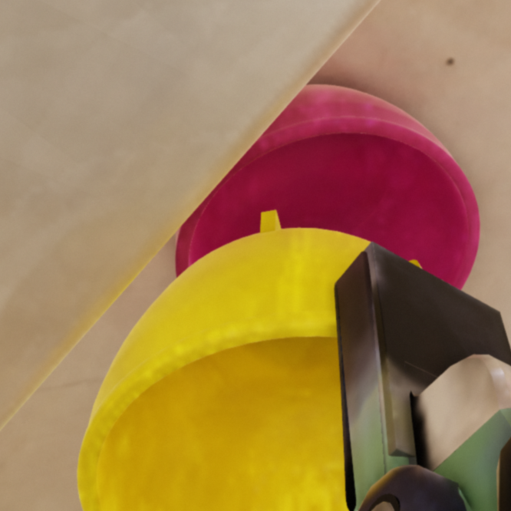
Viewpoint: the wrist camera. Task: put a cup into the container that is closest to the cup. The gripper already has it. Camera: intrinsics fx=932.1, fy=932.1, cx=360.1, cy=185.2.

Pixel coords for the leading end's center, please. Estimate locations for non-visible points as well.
(297, 317)
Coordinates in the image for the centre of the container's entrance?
(333, 257)
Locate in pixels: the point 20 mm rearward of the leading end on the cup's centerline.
(301, 408)
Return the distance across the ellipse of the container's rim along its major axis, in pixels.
286
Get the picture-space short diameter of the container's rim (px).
222
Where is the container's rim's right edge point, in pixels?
(469, 219)
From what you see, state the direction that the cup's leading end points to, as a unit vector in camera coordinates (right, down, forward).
[-0.08, -0.55, 0.83]
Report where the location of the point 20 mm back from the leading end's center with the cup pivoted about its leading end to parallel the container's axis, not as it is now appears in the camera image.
(318, 406)
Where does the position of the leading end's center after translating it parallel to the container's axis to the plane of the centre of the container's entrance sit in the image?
(277, 235)
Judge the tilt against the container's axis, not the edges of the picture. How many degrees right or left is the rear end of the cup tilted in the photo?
7° left.
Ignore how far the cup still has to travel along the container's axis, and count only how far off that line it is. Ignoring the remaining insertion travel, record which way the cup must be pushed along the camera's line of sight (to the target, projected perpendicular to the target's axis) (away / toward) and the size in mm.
Away, 9 mm
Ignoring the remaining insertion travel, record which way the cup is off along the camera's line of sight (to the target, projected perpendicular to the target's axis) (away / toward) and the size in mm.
Toward, 9 mm
